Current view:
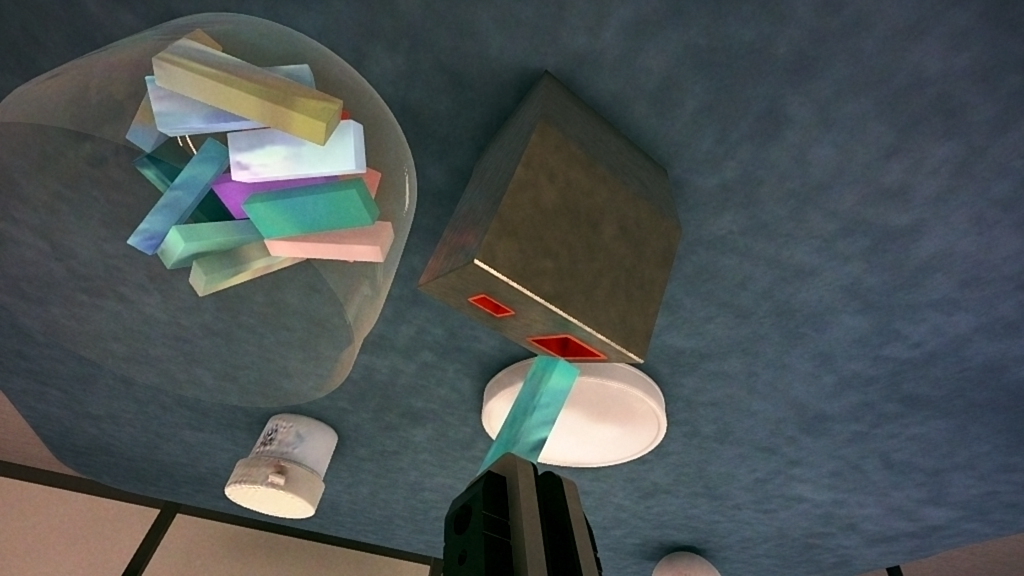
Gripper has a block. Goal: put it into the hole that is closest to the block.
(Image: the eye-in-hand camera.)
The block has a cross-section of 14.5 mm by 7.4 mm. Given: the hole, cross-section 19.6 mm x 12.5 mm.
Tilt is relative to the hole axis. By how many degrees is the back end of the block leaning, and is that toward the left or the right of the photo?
6°, toward the left.
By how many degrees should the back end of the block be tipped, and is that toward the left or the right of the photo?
6°, toward the right.
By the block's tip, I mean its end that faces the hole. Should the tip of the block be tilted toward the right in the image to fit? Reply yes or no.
no
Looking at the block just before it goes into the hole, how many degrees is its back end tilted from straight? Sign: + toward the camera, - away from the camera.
-3°
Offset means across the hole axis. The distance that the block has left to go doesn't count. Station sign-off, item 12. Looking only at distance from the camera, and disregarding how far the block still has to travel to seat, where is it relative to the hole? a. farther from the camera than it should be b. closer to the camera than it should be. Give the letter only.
a
